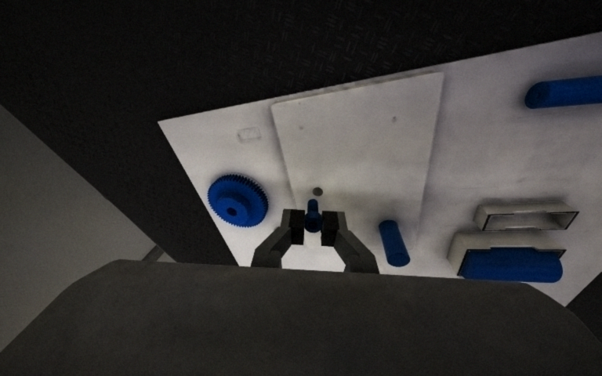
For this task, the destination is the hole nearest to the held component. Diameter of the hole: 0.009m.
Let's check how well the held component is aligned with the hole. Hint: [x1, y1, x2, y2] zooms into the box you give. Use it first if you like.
[270, 140, 370, 240]
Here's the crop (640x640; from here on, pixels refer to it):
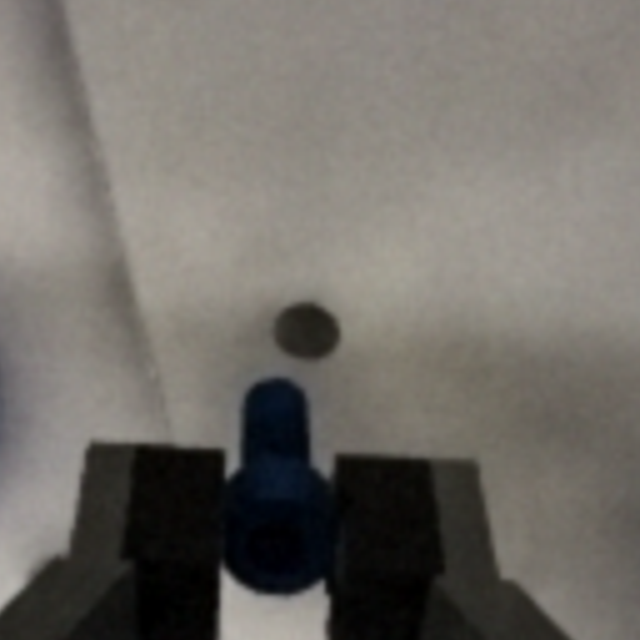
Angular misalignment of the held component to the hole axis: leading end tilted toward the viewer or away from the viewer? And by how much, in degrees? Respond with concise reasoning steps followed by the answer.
If it were straight, the held component would be seen about 38° from end-on
It's seen about 32° from end-on
Its tail end leans 38 - 32 = 6° toward the viewer, so its leading end points away from the viewer
Answer: Away, 6 deg
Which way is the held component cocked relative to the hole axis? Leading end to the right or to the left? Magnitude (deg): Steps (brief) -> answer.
Leading end at (274, 405)
20 mm back along its center line: (277, 502)
If it were straight, that would be at (255, 516)
The difference has a component of 19.5 px to the right
At about 9.11 px/mm, that's 19.5 / 9.11 = 2.1 mm
Its tail end leans asin(2.1 / 20) = 6° that way, so its leading end points to the left
Answer: Left, 6 deg
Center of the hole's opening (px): (306, 332)
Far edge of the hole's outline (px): (301, 359)
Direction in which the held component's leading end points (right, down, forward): [0.04, -0.45, 0.89]
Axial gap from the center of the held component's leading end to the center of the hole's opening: 16.4 mm
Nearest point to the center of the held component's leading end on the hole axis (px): (294, 406)
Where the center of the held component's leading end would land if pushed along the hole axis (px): (288, 332)
